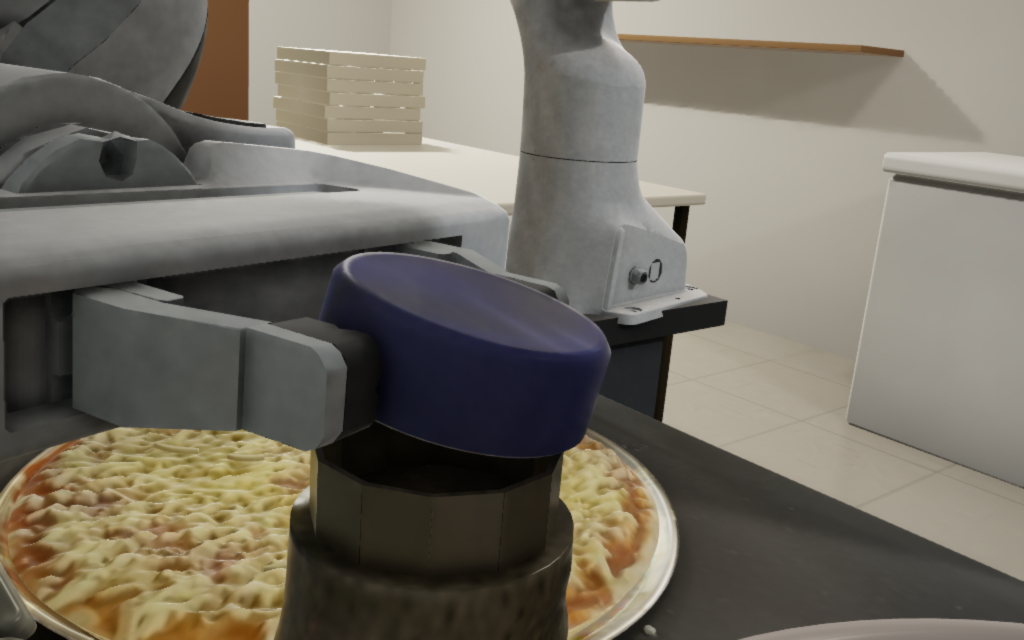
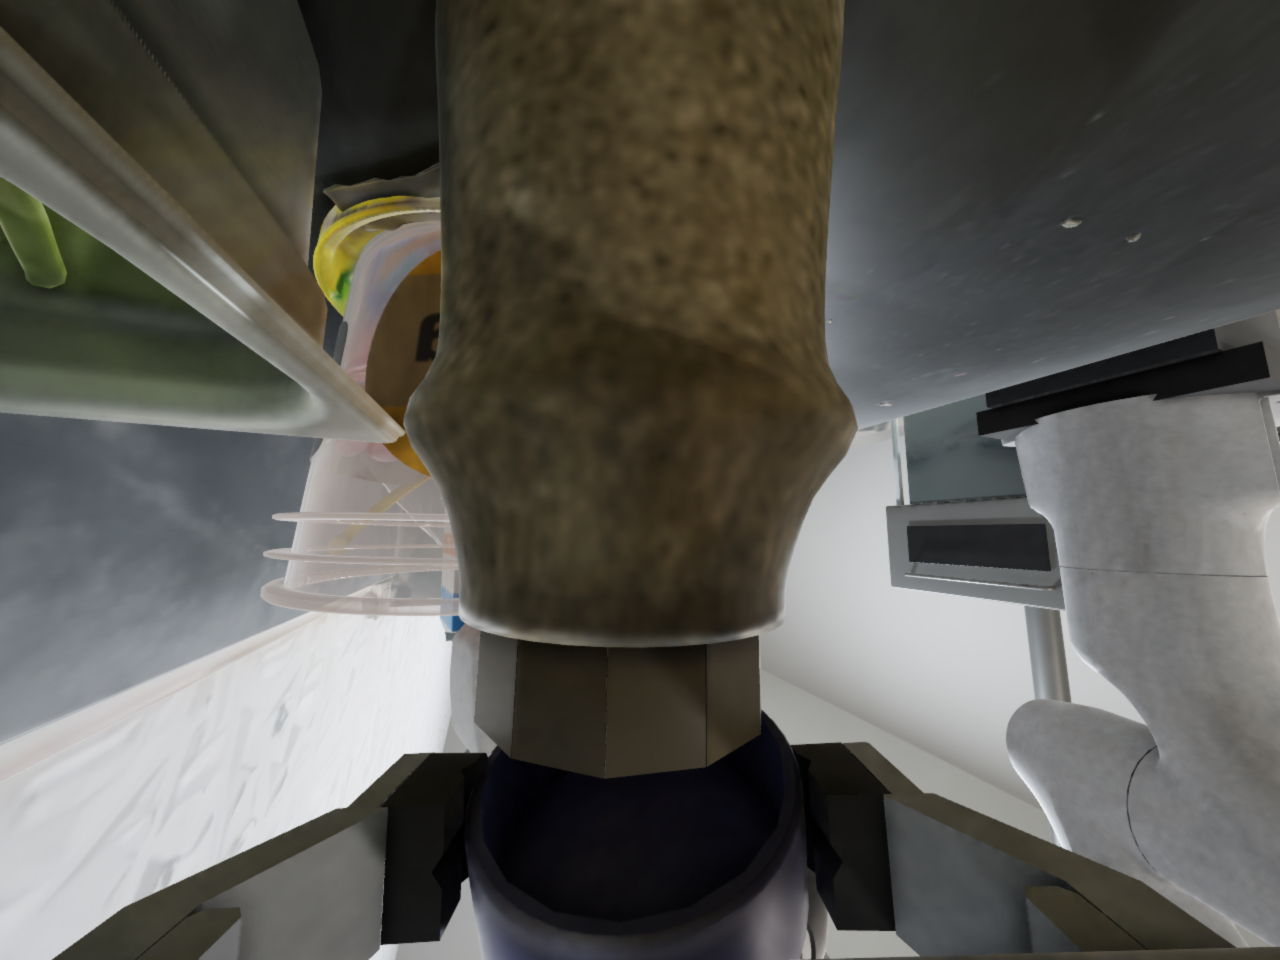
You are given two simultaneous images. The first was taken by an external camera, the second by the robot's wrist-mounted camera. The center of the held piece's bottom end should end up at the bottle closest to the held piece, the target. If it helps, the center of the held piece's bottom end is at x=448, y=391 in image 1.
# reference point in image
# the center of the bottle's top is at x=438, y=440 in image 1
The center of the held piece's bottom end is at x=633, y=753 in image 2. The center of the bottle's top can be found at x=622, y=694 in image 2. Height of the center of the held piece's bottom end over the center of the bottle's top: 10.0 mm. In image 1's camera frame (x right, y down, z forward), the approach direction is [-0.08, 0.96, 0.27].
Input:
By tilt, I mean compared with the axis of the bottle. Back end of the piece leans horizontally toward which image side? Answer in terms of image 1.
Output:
Right
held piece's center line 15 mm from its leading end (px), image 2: x=641, y=831
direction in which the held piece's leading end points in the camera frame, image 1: [-0.29, 0.92, 0.25]
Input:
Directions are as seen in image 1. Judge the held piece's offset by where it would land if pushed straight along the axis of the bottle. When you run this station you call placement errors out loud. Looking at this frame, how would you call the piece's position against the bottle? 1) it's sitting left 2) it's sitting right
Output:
2
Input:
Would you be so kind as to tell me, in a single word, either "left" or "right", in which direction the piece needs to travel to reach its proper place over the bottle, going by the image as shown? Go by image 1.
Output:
left
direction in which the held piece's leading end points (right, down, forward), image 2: [-0.09, -0.99, -0.05]
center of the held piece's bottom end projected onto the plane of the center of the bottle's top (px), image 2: x=634, y=694
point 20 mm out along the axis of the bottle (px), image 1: x=444, y=346
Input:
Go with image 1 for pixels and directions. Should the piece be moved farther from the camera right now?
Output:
No
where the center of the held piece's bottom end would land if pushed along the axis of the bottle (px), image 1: x=445, y=437
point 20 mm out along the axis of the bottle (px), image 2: x=619, y=814
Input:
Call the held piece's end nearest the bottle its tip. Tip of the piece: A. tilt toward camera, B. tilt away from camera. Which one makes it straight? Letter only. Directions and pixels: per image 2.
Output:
B
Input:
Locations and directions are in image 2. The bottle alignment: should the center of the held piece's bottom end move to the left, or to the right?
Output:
left
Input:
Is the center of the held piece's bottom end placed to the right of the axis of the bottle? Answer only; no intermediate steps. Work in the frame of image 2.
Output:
yes
